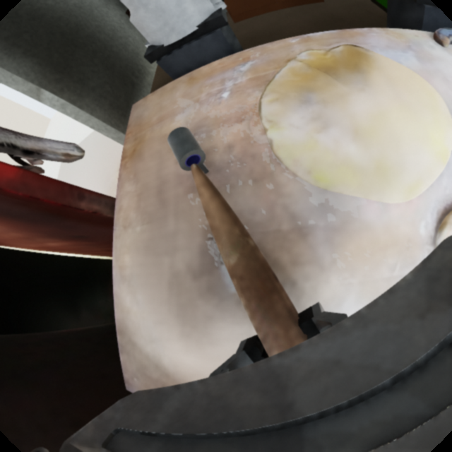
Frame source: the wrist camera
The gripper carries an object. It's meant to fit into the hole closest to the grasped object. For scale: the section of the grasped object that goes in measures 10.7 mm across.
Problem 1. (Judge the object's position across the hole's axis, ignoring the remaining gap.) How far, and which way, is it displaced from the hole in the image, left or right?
1.7 mm left

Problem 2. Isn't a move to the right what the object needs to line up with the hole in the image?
Yes

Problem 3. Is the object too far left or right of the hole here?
left

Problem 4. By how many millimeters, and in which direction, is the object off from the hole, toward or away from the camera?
2.2 mm away from the camera

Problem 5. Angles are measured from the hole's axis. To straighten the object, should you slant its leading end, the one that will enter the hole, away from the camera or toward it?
toward

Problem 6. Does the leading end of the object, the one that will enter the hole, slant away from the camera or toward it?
away

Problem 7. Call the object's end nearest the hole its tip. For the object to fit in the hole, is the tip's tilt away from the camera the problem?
Yes
